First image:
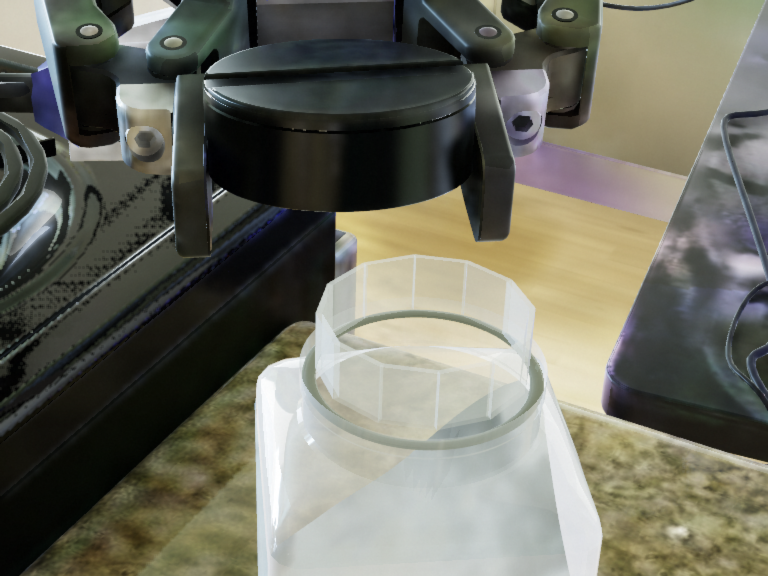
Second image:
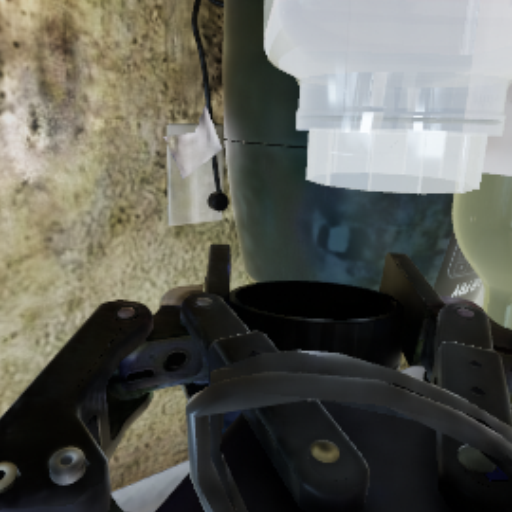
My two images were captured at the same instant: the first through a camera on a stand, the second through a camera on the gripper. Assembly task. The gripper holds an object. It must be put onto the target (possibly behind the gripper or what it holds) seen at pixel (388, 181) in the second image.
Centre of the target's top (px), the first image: (426, 310)
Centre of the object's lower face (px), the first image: (340, 164)
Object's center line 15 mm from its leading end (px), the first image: (339, 94)
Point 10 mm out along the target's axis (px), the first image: (428, 272)
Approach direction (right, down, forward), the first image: [-0.03, 0.85, 0.53]
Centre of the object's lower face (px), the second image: (314, 297)
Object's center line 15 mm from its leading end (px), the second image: (311, 343)
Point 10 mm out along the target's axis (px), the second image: (385, 214)
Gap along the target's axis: 38 mm
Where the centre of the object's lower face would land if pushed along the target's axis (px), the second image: (321, 179)
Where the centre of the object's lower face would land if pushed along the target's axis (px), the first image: (337, 316)
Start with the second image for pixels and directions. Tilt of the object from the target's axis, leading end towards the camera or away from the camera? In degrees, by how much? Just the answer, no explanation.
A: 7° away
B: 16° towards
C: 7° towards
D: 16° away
A
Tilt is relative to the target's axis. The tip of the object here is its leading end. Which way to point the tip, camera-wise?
Toward the camera.
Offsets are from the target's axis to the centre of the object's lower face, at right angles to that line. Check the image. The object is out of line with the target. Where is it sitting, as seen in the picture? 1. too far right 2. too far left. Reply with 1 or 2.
2
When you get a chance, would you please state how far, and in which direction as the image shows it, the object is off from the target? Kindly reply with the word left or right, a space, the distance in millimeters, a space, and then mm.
left 19 mm
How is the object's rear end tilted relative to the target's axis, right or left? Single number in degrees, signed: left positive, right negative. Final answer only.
-1
